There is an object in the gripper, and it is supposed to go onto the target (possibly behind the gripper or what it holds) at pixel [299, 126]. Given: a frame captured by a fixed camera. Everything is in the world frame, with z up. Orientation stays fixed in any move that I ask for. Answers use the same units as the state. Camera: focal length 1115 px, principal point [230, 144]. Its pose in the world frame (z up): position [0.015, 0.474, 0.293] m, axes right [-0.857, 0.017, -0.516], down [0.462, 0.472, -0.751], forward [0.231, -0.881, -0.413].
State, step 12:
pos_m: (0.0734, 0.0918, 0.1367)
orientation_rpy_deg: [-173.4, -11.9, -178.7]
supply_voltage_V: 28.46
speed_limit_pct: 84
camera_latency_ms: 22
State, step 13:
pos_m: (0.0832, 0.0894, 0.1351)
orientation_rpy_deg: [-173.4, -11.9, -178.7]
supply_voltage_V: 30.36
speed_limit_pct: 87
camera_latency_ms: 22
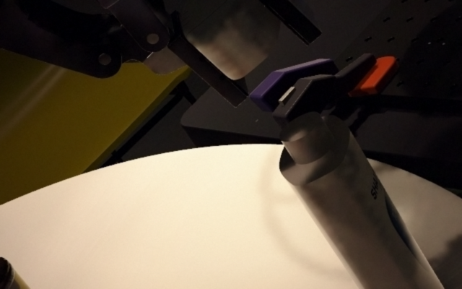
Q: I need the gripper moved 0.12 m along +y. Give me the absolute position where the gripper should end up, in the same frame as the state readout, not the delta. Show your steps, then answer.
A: Now at (0.0832, 0.0894, 0.1351)
Move by (0.0000, 0.1200, 0.0000)
x: 0.0832 + 0.0000 = 0.0832
y: 0.0894 + 0.1200 = 0.2094
z: 0.1351 + 0.0000 = 0.1351
So: (0.0832, 0.2094, 0.1351)
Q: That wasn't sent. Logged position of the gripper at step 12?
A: (0.0734, 0.0918, 0.1367)
